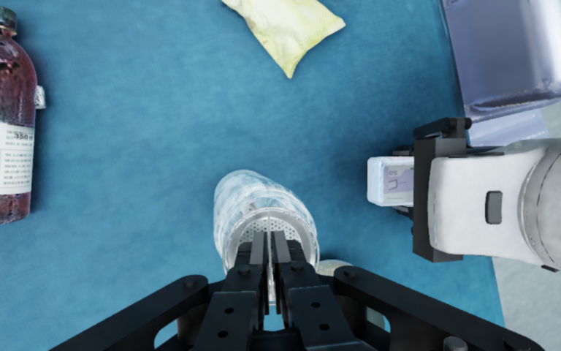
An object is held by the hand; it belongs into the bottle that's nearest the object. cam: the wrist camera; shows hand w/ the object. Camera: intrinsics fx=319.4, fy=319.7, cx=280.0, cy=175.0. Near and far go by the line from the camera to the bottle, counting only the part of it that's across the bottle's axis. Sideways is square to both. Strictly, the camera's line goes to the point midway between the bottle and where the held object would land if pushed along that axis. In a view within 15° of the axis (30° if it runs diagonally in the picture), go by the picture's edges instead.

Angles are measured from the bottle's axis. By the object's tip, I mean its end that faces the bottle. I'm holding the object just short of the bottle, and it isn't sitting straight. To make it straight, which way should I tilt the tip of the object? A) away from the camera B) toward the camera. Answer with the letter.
B

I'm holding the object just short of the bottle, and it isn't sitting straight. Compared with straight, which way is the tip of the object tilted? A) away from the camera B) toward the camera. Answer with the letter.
A

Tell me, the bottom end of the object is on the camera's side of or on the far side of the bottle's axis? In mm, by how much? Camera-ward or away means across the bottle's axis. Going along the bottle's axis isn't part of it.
Far side, 0.2 mm

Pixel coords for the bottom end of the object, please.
(269, 251)

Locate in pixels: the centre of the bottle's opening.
(270, 241)

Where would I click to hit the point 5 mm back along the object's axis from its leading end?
(270, 252)

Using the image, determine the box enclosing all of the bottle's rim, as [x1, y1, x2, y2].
[225, 197, 313, 284]

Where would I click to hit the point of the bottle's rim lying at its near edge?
(248, 204)

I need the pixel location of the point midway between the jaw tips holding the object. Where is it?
(270, 255)

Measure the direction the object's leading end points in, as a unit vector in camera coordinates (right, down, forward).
[-0.10, 0.07, 0.99]

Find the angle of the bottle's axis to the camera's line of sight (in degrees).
18.8 degrees

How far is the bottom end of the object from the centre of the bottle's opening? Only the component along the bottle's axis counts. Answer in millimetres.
12.8 mm

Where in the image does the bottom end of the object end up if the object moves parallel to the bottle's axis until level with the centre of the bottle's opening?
(266, 244)

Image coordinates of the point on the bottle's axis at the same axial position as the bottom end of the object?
(274, 248)
